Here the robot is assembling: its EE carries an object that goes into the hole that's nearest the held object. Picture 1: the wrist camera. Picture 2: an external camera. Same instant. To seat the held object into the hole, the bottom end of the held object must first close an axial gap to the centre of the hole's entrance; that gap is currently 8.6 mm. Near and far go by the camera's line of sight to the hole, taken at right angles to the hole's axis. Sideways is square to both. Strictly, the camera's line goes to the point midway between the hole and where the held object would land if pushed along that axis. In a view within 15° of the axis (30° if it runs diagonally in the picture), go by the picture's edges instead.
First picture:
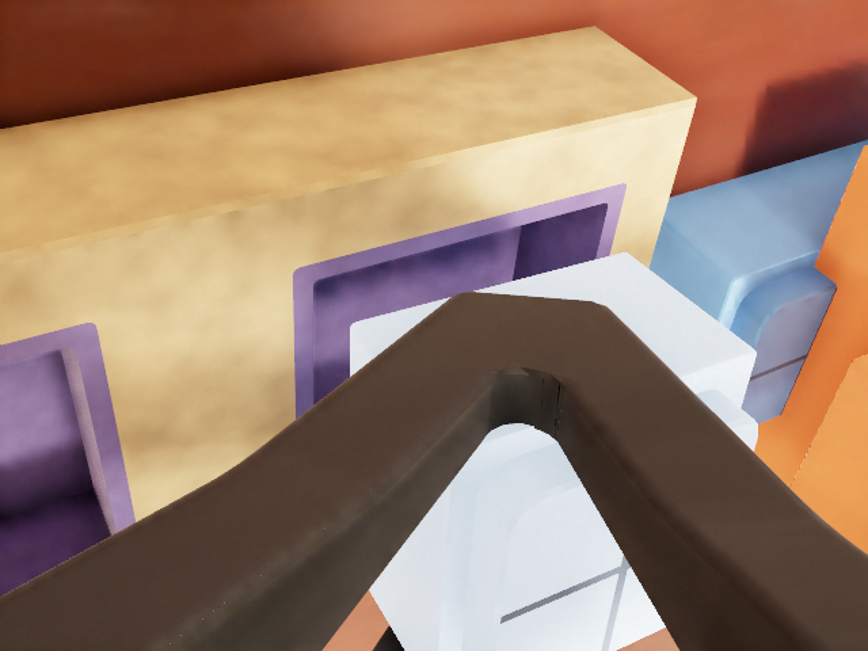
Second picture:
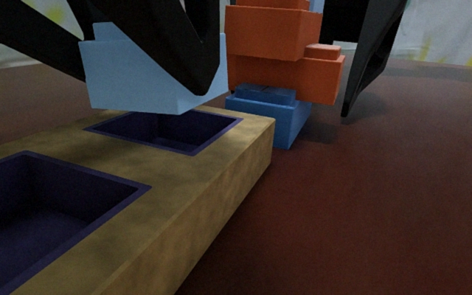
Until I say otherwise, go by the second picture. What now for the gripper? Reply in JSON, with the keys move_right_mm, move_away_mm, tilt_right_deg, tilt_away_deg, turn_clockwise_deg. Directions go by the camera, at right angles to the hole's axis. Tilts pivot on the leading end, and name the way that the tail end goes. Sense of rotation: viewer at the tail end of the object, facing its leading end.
{"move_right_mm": 1.8, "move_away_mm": 0.5, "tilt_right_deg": 6, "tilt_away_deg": -3, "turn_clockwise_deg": -1}

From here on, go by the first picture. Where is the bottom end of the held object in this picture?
x=485, y=409

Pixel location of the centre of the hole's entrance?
x=455, y=363

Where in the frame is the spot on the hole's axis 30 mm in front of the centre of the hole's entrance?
x=614, y=565

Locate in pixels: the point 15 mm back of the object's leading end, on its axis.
x=566, y=501

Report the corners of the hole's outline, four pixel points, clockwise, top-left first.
x=313, y=281, x=609, y=201, x=556, y=422, x=314, y=513

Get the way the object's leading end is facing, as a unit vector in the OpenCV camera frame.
[-0.47, -0.52, 0.71]

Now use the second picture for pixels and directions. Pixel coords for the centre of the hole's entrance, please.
x=170, y=123

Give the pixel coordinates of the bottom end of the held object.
x=164, y=99

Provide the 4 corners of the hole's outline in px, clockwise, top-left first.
x=91, y=128, x=157, y=103, x=237, y=119, x=190, y=152

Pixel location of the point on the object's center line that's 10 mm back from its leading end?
x=160, y=67

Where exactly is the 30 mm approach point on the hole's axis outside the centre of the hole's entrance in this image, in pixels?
x=169, y=29

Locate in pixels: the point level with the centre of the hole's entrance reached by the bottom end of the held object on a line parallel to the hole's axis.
x=165, y=124

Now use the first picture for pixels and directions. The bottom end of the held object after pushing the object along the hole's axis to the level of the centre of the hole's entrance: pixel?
x=445, y=359
